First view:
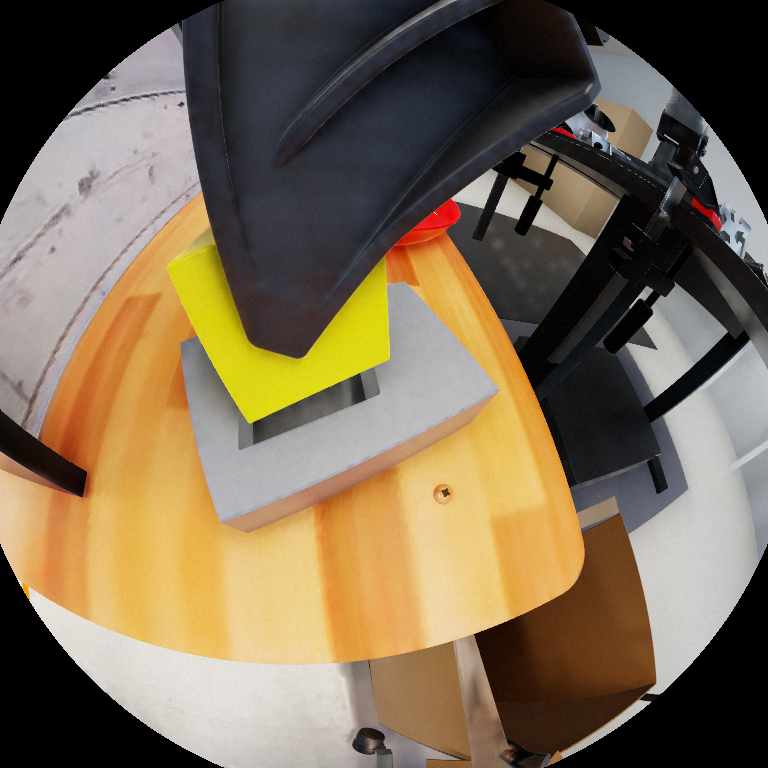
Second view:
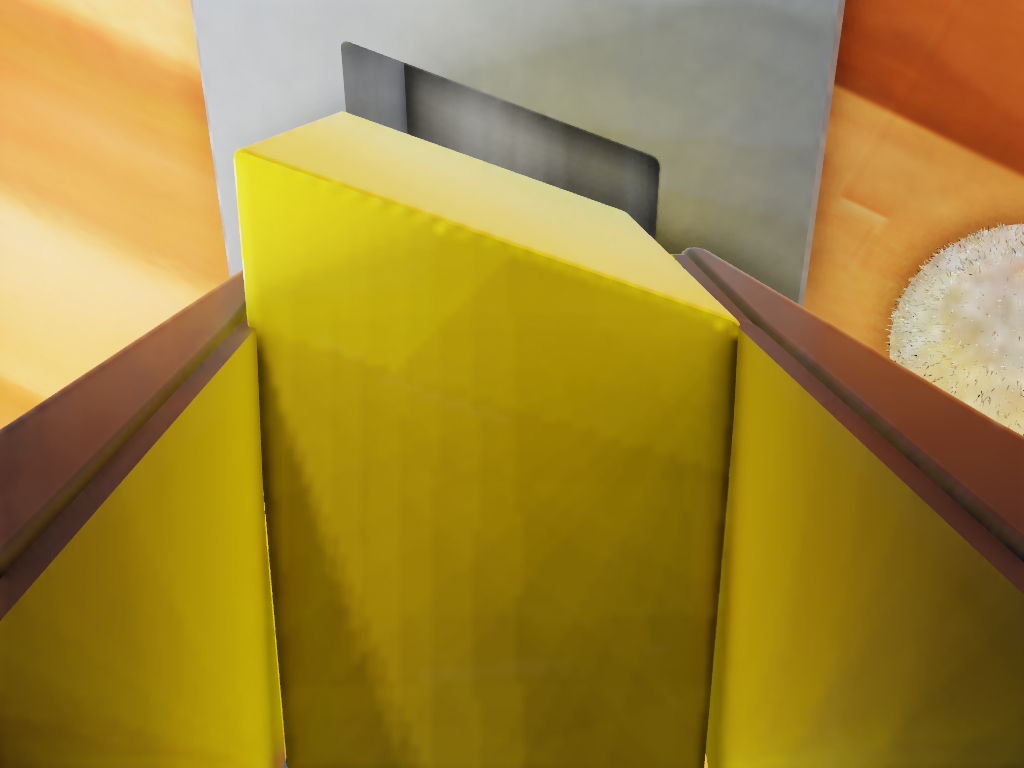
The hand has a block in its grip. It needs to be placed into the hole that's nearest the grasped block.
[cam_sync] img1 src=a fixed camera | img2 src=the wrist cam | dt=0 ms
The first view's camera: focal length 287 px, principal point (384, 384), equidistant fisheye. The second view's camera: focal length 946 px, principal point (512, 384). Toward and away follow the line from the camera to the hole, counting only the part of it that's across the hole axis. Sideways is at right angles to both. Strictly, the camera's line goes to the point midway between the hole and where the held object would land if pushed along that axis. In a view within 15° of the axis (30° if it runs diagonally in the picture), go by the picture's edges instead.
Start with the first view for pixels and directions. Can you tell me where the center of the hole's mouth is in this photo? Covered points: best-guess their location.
(307, 371)

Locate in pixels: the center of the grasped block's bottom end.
(318, 353)

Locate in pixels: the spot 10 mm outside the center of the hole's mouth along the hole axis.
(307, 349)

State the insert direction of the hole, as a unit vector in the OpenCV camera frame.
[-0.19, 0.56, 0.81]

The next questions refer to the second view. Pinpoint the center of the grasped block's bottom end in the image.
(487, 362)

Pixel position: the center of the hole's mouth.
(501, 306)

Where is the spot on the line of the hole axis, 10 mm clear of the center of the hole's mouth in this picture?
(478, 344)

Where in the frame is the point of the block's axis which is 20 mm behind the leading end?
(491, 438)

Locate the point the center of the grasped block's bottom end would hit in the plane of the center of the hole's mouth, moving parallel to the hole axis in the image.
(501, 337)

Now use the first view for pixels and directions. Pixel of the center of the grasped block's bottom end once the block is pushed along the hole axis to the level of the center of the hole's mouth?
(318, 367)

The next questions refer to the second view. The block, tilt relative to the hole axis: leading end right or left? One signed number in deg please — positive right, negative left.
-9

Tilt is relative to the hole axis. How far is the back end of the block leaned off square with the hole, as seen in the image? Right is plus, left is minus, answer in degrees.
9°

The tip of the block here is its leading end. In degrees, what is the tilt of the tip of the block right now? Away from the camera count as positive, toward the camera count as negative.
+13°

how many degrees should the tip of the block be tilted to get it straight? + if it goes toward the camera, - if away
+13°

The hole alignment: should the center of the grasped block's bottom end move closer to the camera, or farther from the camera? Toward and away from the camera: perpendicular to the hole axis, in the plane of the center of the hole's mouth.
Closer

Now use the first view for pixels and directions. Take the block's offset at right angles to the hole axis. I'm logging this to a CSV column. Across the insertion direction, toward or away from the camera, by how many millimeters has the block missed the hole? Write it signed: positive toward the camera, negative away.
-1.3

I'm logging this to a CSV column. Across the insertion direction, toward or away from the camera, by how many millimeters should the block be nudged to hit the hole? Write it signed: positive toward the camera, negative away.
1.3

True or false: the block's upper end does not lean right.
true

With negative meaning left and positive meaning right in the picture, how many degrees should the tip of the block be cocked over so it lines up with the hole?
-12°
